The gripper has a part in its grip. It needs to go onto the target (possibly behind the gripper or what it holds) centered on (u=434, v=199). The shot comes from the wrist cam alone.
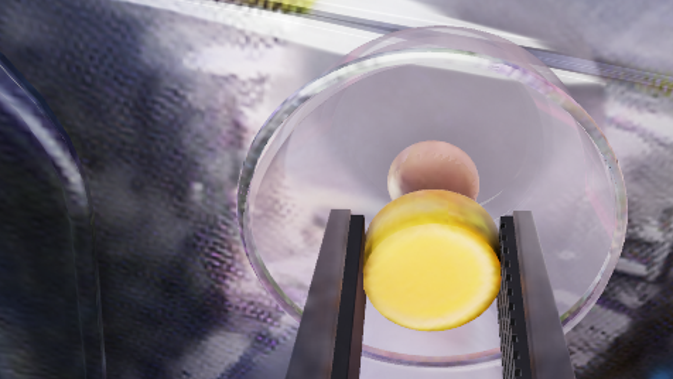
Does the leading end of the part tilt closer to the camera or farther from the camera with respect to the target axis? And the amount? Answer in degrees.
farther, 3 deg
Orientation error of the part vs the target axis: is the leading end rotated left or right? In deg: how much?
0 deg
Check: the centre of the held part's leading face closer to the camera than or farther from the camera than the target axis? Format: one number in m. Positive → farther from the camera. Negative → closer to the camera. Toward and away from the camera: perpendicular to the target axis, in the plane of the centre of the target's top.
-0.0003
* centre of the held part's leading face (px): (432, 244)
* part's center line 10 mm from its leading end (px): (431, 269)
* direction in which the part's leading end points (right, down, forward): [-0.06, -0.58, 0.81]
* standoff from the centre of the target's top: 0.0194 m
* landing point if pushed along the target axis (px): (434, 198)
